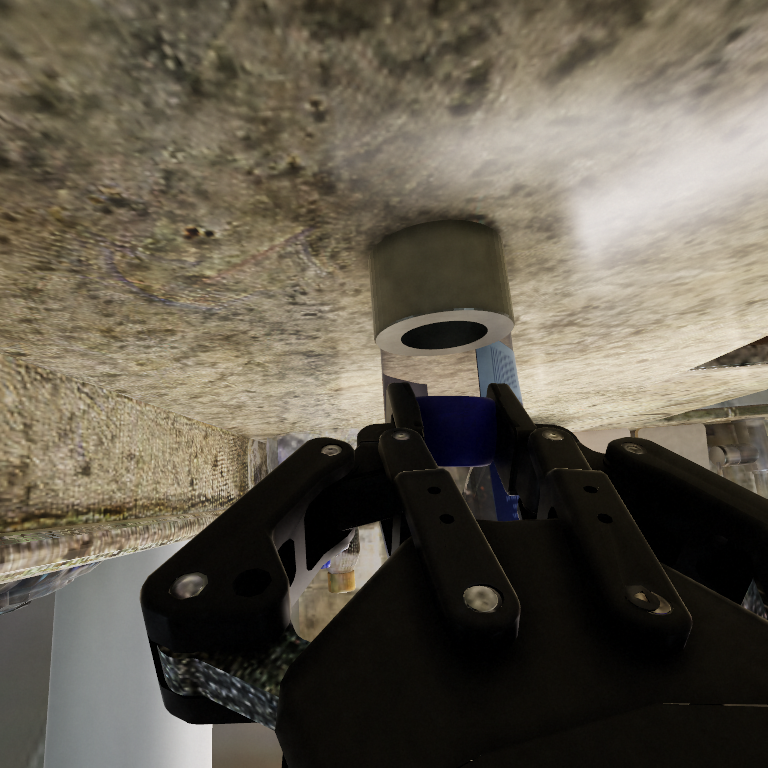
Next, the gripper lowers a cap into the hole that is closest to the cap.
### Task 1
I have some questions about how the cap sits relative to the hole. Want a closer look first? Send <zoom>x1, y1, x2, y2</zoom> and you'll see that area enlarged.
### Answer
<zoom>320, 220, 590, 490</zoom>
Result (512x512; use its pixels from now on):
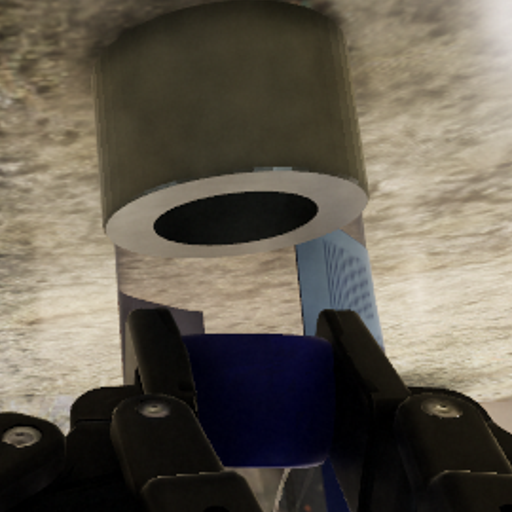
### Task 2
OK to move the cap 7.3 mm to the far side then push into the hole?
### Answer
Not yet. Tilt the cap's rear end 7.3 deg right and 6.2 deg to the near side, pivoting on its leading end. Then make that move, and guide it straight in.
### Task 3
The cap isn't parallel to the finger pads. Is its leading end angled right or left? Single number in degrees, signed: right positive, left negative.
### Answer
1.9
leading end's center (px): (247, 337)
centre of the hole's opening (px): (234, 220)
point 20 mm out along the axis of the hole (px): (245, 320)
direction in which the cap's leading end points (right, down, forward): [0.03, -0.99, 0.10]
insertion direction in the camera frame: [-0.08, -0.97, 0.22]
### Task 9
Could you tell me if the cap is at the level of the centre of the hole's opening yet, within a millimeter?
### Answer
no
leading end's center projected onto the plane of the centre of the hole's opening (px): (233, 208)
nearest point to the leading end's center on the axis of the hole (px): (248, 344)
